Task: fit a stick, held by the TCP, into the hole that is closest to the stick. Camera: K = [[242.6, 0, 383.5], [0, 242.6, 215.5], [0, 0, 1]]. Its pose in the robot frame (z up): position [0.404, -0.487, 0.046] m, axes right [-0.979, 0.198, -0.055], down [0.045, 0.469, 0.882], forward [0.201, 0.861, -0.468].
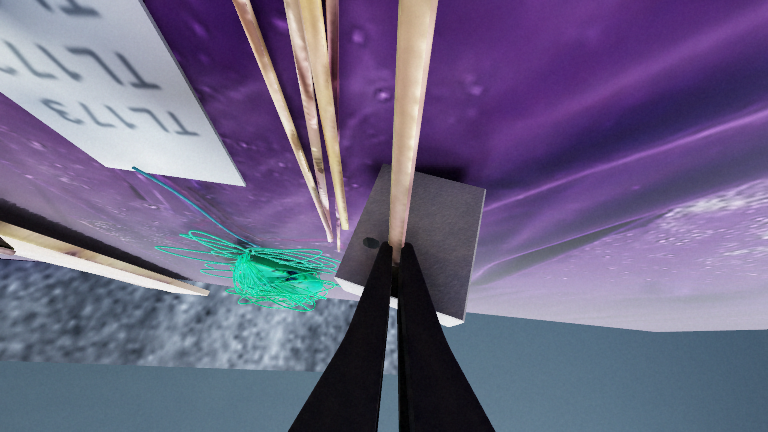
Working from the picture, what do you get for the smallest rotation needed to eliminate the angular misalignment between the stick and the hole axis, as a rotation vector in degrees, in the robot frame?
[-4, 1, 0]

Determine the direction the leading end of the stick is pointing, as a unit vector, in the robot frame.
[0.19, 0.98, 0.06]

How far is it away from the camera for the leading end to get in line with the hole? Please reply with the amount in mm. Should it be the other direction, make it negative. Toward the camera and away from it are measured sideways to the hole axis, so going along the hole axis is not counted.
8.5

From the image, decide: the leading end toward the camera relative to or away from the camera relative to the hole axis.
Toward

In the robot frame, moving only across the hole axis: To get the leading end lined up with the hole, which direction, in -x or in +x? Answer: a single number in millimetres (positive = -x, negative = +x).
-8.9

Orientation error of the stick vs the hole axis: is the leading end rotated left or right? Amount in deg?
Left, 1 degree

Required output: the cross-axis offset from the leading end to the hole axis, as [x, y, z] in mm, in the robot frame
[8.9, -1.7, -7.5]

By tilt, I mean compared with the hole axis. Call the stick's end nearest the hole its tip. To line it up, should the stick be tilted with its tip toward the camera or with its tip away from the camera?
Tilt it 4° with its tip away from the camera.

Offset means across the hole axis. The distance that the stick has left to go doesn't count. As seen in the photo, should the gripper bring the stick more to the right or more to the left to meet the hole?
It should bring it more to the left.

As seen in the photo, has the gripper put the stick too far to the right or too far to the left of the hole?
It has put it too far to the right.

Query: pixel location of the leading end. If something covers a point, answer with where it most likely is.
[394, 262]

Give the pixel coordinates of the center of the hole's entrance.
[371, 242]

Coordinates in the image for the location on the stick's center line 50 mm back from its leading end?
[403, 164]

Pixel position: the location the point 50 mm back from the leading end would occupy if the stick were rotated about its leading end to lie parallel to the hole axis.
[401, 177]

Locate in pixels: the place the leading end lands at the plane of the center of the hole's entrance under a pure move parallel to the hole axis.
[394, 263]
